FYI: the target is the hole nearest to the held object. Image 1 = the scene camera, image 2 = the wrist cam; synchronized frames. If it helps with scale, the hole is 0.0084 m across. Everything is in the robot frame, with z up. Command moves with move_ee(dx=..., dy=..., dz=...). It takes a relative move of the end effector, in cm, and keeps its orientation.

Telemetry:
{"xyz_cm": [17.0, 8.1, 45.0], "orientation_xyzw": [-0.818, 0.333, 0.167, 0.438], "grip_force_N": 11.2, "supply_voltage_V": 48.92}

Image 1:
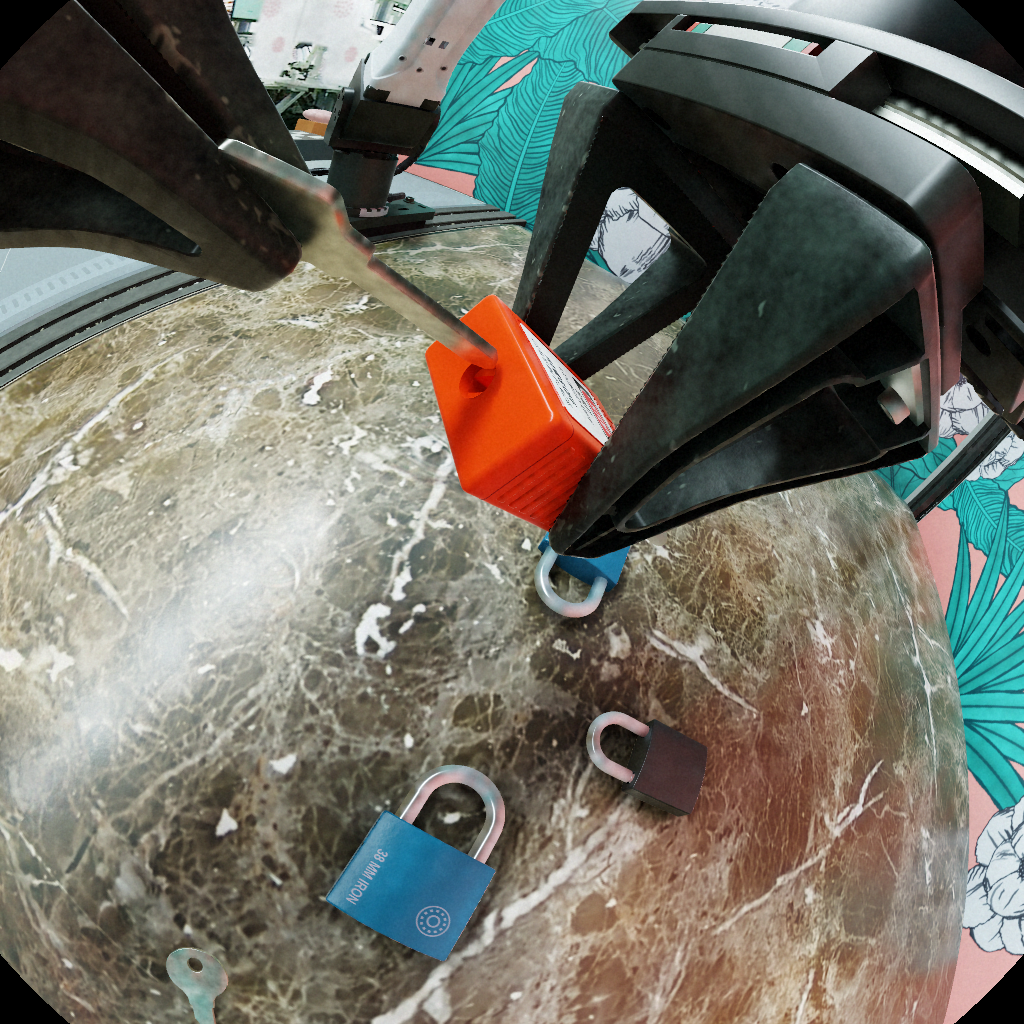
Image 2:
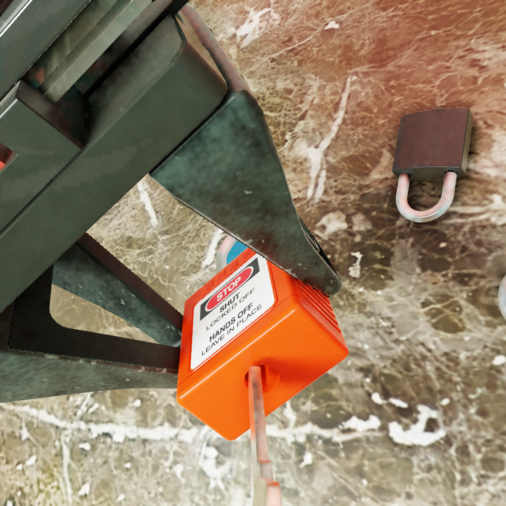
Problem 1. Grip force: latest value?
11.2 N
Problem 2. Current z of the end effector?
45.0
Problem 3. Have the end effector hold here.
move_ee(dx=0.0, dy=0.0, dz=0.0)
